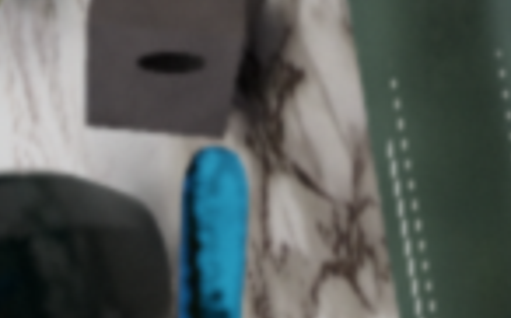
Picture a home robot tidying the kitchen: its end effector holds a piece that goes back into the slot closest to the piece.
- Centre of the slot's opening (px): (171, 63)
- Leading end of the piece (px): (216, 147)
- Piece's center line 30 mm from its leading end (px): (215, 267)
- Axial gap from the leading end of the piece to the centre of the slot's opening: 2.4 cm
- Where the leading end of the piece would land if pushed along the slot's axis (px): (217, 61)

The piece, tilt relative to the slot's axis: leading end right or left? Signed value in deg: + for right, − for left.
0

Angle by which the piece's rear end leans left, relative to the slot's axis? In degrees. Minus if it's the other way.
0

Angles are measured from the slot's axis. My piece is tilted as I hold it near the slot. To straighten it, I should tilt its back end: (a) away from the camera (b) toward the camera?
a

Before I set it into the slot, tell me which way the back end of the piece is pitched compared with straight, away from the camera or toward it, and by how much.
Toward the camera by 9°

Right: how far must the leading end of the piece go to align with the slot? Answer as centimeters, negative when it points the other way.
-1.0
